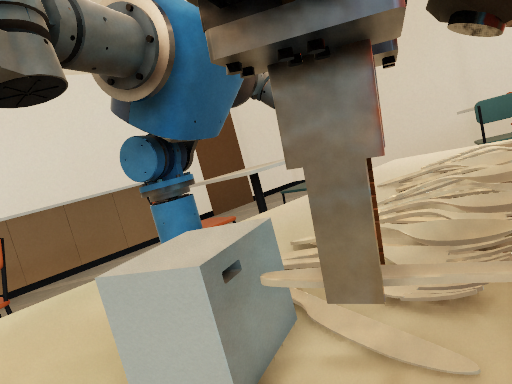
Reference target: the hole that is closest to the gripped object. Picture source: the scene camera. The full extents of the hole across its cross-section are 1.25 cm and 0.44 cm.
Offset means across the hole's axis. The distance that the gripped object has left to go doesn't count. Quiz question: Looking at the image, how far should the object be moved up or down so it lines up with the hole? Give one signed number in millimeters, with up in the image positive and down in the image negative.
+4 mm
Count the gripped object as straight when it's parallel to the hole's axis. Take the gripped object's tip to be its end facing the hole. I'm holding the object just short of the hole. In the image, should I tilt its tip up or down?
Down
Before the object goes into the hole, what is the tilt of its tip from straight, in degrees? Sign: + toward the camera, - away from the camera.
+8°
